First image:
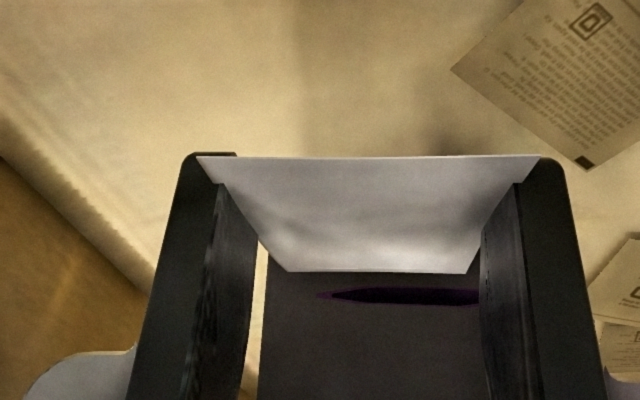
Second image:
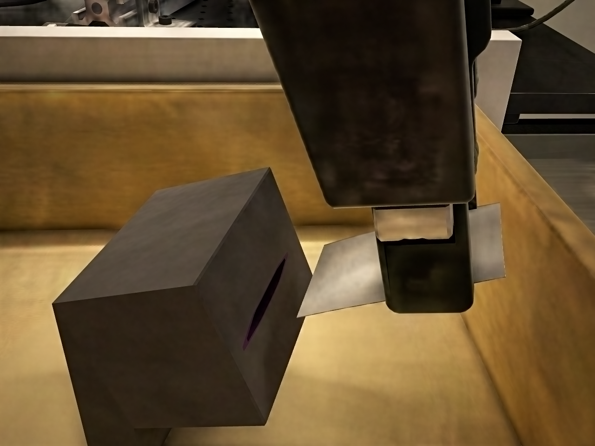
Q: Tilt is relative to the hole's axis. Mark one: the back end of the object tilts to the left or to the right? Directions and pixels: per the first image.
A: left
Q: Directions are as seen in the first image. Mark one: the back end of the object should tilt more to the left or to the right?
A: right
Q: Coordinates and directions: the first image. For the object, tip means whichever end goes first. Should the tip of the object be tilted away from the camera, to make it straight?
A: No
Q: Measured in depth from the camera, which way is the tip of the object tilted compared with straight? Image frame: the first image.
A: Away from the camera
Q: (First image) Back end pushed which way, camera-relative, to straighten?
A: Away from the camera.
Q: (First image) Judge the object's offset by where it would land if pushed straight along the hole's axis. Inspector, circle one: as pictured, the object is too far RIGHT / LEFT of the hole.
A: Left
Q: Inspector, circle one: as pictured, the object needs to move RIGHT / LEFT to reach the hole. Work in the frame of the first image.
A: Right
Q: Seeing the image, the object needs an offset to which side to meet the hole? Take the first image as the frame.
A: The right
